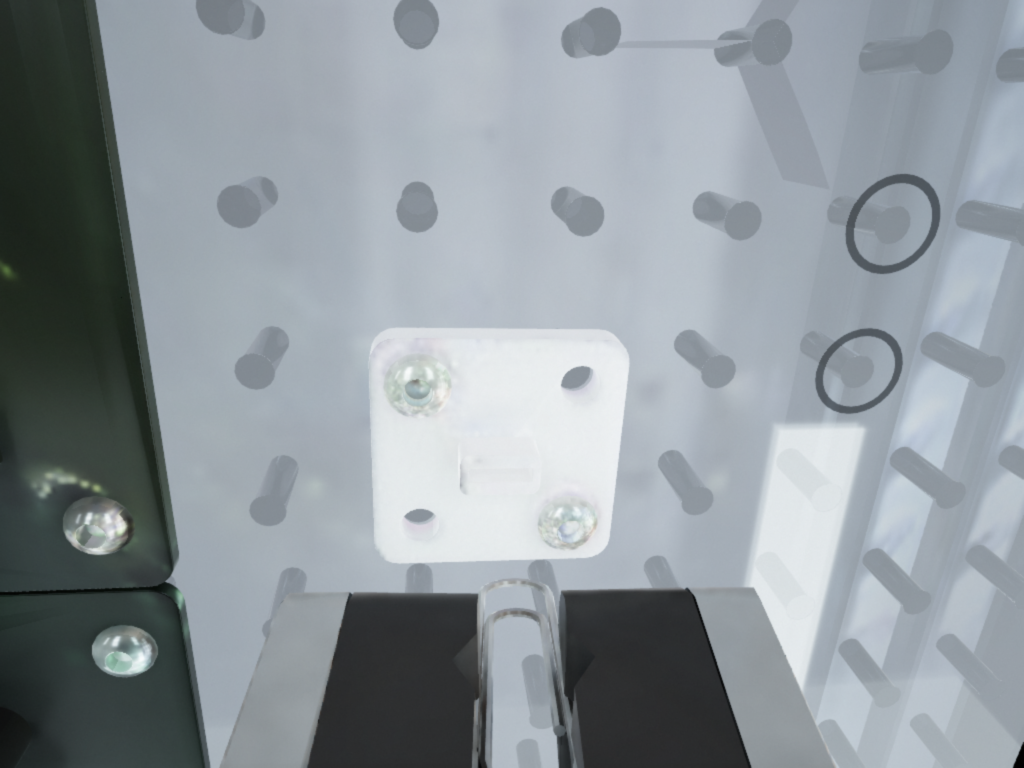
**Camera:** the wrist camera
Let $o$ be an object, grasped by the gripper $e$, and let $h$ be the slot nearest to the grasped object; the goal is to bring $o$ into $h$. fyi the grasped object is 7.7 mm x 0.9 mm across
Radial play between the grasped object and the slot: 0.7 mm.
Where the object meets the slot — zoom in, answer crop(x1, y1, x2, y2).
crop(230, 248, 750, 768)
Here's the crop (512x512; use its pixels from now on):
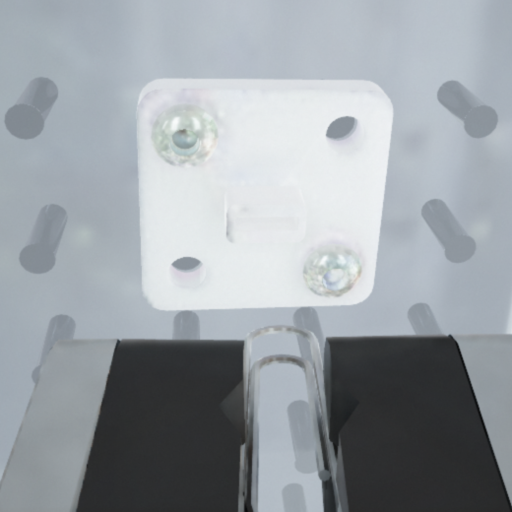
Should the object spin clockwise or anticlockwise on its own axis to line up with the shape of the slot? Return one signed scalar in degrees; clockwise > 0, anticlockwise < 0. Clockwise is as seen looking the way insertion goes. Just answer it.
2
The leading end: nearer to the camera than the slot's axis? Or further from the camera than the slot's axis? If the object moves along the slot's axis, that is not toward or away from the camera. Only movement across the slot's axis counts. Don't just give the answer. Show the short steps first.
Leading end at (279,327), slot at (266,224)
Gap along the axis ≈ 33.0 mm
Pushed straight in, it lands at (253,191)
Its miss has a component of 34.9 px nearer to the camera
Scale that way ≈ 5.76 px/mm
Offset = 34.9 / 5.76 = 6.1 mm
Final answer: nearer
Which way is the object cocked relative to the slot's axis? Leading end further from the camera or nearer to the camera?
further
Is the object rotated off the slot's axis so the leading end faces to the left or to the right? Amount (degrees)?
3 degrees right
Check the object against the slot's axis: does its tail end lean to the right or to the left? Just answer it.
left
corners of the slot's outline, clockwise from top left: (235,218), (298,216), (297,229), (235,231)
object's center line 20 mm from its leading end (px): (284,420)
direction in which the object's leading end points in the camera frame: [-0.02, -0.10, 0.99]
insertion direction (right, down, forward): [-0.12, -0.37, 0.92]
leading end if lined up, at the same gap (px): (296,369)
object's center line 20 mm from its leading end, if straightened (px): (308,479)
